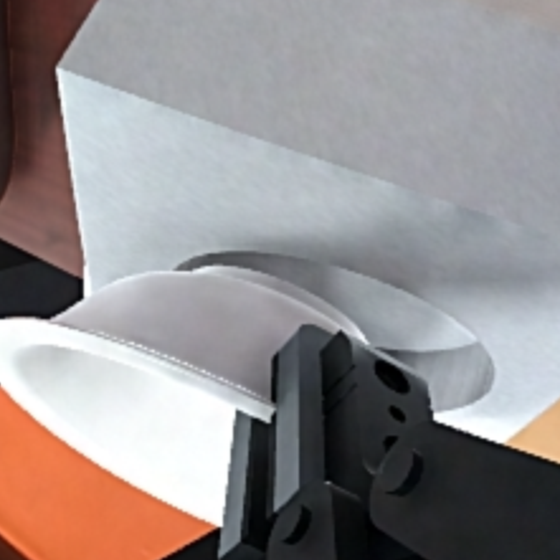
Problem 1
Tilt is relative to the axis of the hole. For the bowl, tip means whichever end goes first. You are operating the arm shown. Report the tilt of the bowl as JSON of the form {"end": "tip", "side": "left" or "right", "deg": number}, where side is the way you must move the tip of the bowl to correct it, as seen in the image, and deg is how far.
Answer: {"end": "tip", "side": "left", "deg": 4}
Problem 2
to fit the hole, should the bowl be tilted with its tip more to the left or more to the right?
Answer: left
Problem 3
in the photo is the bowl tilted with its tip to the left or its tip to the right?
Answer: right
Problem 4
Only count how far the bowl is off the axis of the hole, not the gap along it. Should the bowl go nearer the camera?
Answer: No
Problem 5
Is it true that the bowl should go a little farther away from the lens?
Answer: Yes
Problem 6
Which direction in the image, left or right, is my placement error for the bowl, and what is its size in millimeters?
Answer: Left, 11.3 mm
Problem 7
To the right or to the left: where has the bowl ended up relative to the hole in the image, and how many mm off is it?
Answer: To the left, 11.3 mm
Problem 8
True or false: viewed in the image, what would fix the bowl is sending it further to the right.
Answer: True
